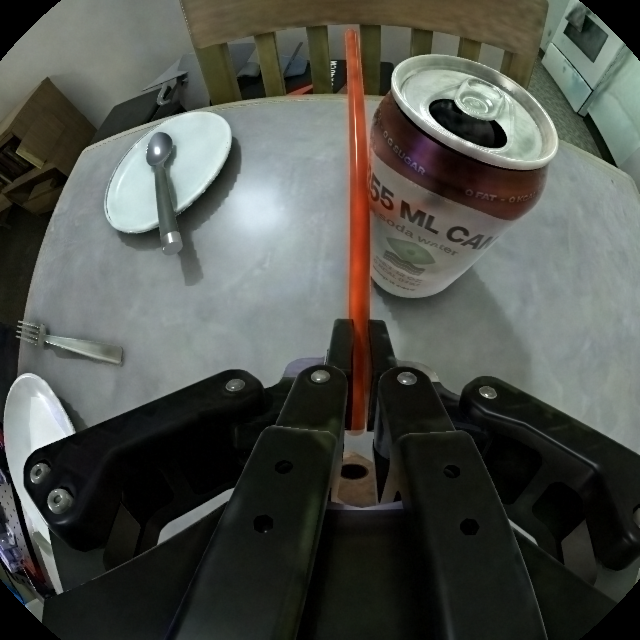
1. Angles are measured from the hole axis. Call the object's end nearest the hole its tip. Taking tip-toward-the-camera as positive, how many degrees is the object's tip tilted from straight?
4 degrees
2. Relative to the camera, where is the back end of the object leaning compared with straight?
Away from the camera
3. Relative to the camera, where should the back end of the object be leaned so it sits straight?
Toward the camera
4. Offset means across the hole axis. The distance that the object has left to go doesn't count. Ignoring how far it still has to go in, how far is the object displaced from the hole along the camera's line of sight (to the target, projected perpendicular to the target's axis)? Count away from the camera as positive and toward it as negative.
+2.3 mm
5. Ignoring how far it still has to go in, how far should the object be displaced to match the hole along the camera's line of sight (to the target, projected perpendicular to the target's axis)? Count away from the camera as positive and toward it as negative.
-2.3 mm
